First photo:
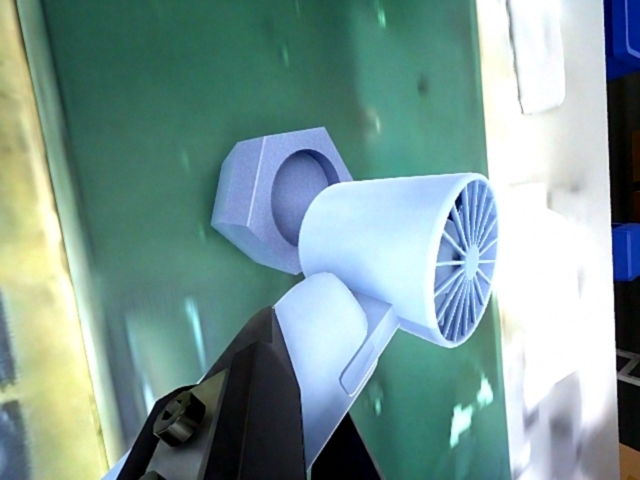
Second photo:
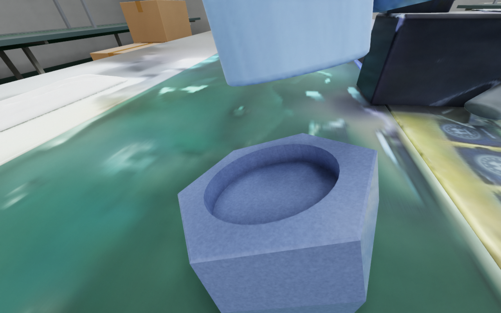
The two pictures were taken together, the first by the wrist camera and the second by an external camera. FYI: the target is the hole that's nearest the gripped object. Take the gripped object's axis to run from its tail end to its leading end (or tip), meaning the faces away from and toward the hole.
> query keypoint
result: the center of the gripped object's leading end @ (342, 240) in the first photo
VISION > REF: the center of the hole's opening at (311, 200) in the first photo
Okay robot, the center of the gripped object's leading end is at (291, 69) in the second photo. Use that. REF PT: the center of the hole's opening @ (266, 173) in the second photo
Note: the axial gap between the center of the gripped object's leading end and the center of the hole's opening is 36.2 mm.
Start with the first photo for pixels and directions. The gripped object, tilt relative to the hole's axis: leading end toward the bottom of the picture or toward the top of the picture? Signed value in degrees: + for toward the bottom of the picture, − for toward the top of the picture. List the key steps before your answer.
Leading end at (342, 240)
50 mm back along its center line: (454, 259)
If it were straight, that would be at (459, 259)
The difference has a component of 0.6 px toward the top of the picture
At about 3.03 px/mm, that's 0.6 / 3.03 = 0.2 mm
Its tail end leans asin(0.2 / 50) = 0° that way
So: 0

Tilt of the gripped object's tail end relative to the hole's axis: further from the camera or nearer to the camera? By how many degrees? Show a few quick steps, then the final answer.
Leading end at (342, 240)
50 mm back along its center line: (454, 259)
If it were straight, that would be at (459, 259)
The difference has a component of 3.9 px nearer to the camera
At about 0.97 px/mm, that's 3.9 / 0.97 = 4.0 mm
Its tail end leans asin(4.0 / 50) = 5° that way, so its leading end points further from the camera
So: nearer, 5°

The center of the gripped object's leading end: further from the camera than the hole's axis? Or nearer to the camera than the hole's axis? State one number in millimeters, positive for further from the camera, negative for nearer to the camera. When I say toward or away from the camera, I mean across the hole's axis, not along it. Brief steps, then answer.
The first photo: leading end at (342, 240), hole at (311, 200)
The second photo: leading end at (291, 69), hole at (266, 173)
Let g be the gap along the axis, d the offset away from the first photo's camera, and s the offset downward in the first photo
s ≈ 18.7 mm
In the first photo it looks 14.8 mm out along the axis: 0.7 g + 0.71 d - 0.06 s = 14.8
In the second photo it looks 21.2 mm across the axis (right is positive): -0.86 d + 0.52 s = 21.2
Solving: g = 36.3 mm, d = -13.3 mm
So: -13.3

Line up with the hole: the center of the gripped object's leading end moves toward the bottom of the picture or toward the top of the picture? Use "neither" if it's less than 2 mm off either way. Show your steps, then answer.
Leading end at (342, 240), hole at (311, 200)
Gap along the axis ≈ 36.2 mm
Pushed straight in, it lands at (290, 232)
Its miss has a component of 33.5 px toward the bottom of the picture
Scale that way ≈ 1.79 px/mm
Offset = 33.5 / 1.79 = 18.7 mm
So: up

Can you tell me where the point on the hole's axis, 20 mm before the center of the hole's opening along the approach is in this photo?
(337, 201)

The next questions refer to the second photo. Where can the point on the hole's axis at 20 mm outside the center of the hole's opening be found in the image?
(253, 130)

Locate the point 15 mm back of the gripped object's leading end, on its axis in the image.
(286, 24)

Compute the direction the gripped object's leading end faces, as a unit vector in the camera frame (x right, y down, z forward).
[0.22, 0.87, 0.44]

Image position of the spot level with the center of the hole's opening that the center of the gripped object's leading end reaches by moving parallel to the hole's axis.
(307, 151)

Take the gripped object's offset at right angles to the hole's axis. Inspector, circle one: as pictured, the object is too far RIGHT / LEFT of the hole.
Right

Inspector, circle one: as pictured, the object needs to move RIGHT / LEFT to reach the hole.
Left

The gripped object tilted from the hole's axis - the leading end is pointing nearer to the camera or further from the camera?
further

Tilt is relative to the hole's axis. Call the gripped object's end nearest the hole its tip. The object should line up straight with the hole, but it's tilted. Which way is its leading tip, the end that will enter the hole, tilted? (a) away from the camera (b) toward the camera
a
